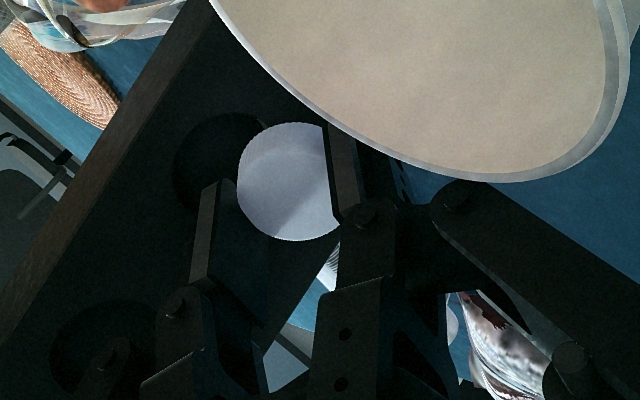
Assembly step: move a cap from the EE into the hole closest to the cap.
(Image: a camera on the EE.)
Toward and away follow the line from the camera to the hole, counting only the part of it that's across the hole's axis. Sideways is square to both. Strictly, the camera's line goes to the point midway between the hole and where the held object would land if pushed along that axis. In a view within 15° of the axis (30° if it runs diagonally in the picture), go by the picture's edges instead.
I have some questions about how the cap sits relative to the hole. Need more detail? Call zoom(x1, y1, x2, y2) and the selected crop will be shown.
zoom(60, 0, 340, 280)
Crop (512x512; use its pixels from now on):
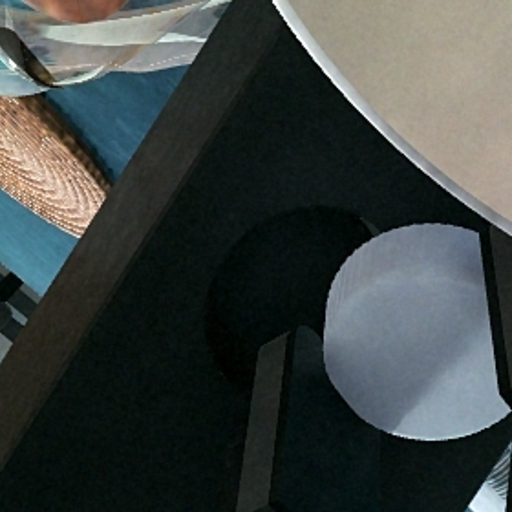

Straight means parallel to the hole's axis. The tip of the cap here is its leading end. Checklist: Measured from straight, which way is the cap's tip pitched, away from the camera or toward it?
The tip is pitched 12.0° away from the camera.

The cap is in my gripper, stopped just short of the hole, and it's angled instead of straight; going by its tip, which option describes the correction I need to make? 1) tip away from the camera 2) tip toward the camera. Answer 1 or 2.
2

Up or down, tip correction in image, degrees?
Down 27.9°

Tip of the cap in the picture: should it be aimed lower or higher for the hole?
lower

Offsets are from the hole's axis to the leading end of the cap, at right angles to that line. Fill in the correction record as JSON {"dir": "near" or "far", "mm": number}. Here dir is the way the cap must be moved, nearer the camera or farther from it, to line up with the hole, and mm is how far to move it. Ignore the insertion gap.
{"dir": "near", "mm": 7.0}

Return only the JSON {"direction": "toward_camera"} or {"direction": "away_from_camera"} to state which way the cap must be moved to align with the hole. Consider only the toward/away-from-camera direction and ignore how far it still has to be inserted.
{"direction": "toward_camera"}
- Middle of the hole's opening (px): (307, 309)
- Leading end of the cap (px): (432, 314)
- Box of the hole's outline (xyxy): [203, 205, 403, 406]
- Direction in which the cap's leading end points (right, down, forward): [-0.02, -0.59, 0.81]
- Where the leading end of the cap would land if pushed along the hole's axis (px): (380, 277)
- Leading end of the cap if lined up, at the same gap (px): (355, 349)
